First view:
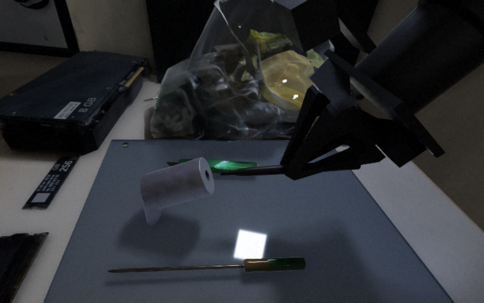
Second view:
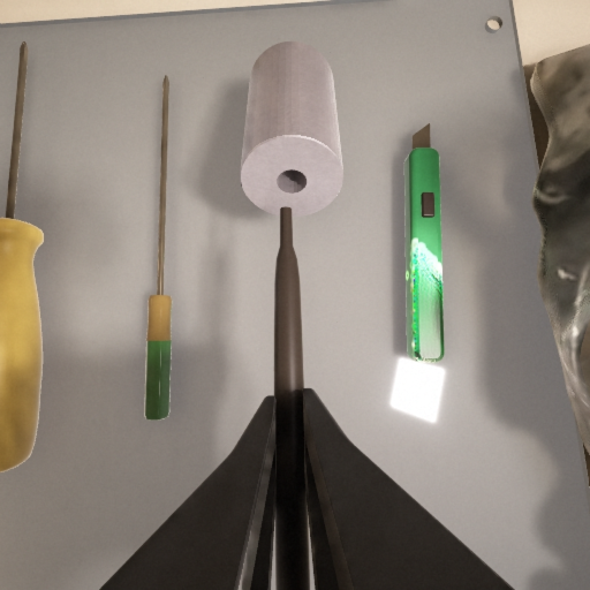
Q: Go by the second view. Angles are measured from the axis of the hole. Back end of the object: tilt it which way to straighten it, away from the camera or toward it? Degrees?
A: Toward the camera, 18°
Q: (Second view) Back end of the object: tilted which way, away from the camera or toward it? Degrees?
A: Away from the camera, 18°
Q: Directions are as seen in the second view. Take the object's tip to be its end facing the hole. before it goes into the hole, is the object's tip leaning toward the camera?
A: yes
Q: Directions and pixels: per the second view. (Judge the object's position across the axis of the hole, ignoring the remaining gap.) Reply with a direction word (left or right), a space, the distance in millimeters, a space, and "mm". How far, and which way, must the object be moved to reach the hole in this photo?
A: right 2.0 mm
